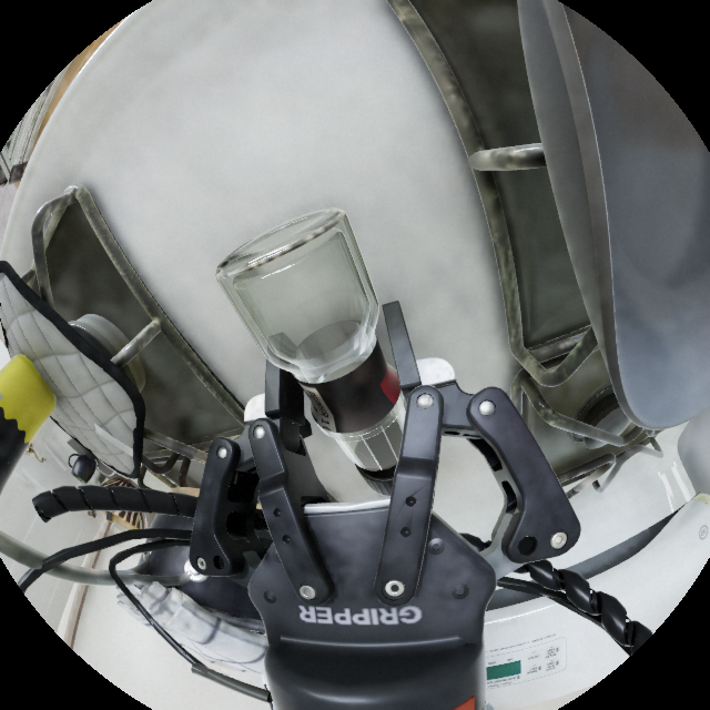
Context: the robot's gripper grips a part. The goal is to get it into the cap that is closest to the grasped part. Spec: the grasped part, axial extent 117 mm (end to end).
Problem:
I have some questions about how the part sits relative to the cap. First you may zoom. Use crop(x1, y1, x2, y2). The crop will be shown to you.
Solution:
crop(170, 200, 560, 590)
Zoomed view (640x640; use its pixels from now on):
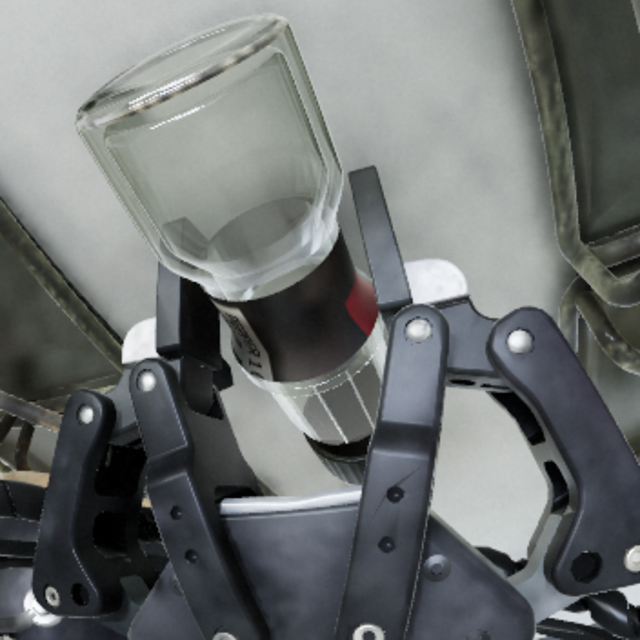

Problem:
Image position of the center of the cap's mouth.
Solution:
[357, 408]

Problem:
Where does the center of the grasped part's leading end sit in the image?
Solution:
[343, 396]

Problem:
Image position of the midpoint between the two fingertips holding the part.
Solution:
[274, 207]

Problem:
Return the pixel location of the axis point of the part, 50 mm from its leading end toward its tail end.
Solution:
[291, 296]

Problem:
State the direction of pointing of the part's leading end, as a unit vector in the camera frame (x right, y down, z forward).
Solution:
[0.33, 0.73, 0.60]

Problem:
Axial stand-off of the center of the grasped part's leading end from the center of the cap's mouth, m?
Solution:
0.013 m

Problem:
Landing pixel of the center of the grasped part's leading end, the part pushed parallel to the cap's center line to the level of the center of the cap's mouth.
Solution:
[353, 416]

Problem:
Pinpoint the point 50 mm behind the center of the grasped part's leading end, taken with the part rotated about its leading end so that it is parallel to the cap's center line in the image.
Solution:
[290, 291]

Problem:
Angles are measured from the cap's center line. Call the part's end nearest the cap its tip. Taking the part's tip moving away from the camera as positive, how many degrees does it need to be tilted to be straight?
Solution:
-3°

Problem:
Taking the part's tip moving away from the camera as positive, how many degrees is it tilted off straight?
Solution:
3°
